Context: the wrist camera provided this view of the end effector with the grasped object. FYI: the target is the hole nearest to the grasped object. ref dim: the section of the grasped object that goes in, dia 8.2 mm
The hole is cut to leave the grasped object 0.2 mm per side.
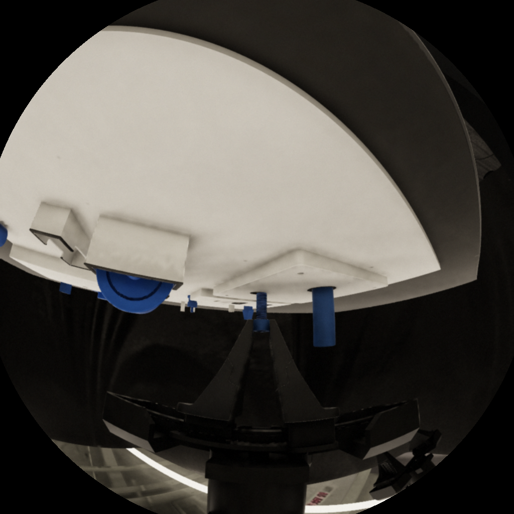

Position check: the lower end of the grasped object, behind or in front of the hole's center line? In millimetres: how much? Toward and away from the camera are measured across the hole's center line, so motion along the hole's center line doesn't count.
Can't tell exactly from this view: probably between 10.0 mm in front and 11.0 mm behind. A closer look or another angle would help.
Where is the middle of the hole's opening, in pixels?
[258, 293]
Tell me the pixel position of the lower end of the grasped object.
[261, 293]
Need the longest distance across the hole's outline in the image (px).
11
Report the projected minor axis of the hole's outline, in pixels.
2
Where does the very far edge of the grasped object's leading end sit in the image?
[261, 295]
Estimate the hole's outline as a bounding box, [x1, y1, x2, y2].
[252, 292, 263, 294]
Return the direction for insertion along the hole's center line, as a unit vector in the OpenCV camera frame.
[0.01, -0.94, 0.34]
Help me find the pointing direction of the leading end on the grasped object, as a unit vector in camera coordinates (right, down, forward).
[0.01, -0.88, 0.47]
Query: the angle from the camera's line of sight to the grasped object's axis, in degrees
73
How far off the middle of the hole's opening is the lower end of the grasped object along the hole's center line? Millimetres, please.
1.2 mm
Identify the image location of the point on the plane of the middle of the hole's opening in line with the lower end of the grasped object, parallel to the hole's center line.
[261, 292]
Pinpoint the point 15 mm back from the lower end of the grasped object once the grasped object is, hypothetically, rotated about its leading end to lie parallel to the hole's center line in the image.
[261, 313]
